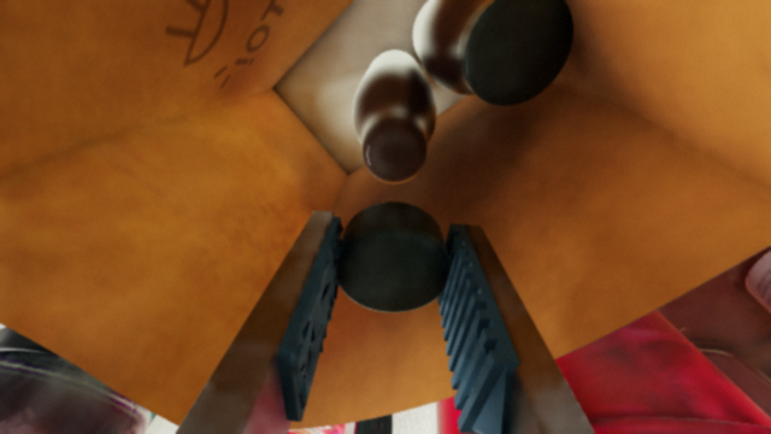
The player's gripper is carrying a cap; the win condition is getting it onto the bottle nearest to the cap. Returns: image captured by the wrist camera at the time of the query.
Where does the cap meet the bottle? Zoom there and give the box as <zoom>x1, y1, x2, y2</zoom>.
<zoom>300, 120, 510, 330</zoom>
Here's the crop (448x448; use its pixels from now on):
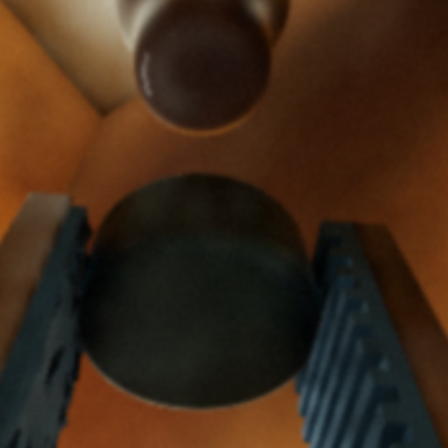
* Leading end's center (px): [198, 261]
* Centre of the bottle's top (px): [201, 80]
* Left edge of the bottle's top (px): [143, 80]
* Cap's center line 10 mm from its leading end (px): [199, 309]
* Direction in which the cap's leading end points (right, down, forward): [0.01, -0.57, 0.82]
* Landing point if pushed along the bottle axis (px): [200, 147]
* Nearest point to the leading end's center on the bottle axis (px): [200, 183]
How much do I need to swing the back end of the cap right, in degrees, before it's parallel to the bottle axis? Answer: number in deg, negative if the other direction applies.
-1
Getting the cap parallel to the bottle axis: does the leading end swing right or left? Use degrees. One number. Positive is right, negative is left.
1
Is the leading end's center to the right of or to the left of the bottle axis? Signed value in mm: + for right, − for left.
-0.1
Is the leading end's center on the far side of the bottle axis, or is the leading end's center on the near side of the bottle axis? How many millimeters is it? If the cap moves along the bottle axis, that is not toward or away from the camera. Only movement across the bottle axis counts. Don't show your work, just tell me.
13.9 mm to the far side
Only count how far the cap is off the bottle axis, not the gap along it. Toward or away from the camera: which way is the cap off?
Away from the camera
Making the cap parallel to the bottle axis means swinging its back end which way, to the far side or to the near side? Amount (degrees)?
1° to the far side
